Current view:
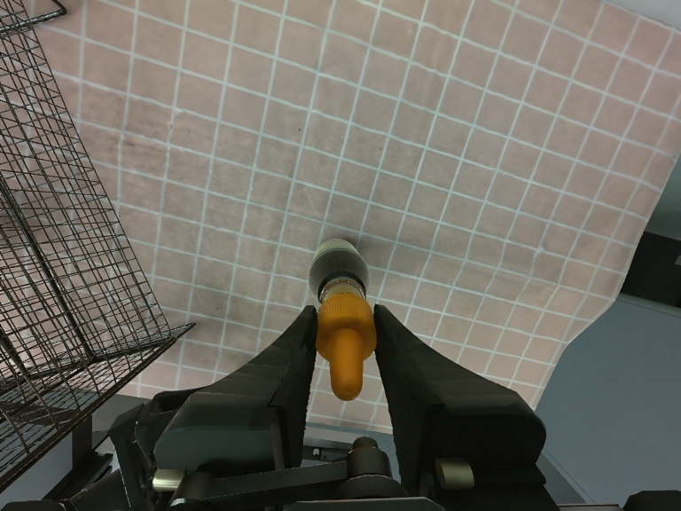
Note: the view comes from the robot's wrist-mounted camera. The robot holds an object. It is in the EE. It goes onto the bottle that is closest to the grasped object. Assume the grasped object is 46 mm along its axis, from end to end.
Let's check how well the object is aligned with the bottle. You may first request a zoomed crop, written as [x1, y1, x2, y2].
[270, 260, 450, 440]
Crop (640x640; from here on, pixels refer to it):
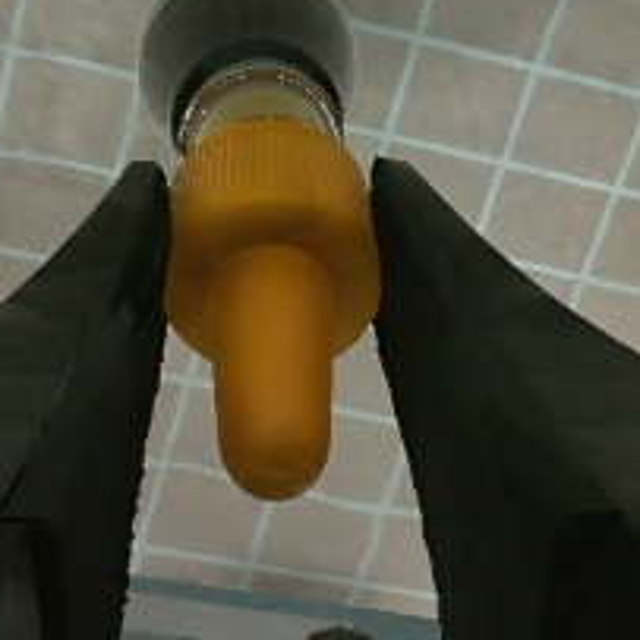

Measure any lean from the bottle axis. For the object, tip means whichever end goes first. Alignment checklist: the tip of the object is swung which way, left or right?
right

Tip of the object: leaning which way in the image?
Right

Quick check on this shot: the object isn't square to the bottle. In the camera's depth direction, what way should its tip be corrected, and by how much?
Away from the camera, 8.2°

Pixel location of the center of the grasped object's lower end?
(268, 204)

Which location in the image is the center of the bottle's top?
(267, 189)

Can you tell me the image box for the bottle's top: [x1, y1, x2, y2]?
[190, 115, 345, 259]

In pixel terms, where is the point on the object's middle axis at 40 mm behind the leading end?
(277, 433)

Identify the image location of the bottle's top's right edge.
(344, 176)

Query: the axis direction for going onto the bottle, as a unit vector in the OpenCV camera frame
[-0.05, -0.18, 0.98]

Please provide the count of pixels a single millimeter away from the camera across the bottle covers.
5.7

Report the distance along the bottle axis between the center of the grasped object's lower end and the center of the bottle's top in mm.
4.8 mm

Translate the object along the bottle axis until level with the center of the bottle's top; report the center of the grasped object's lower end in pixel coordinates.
(266, 190)
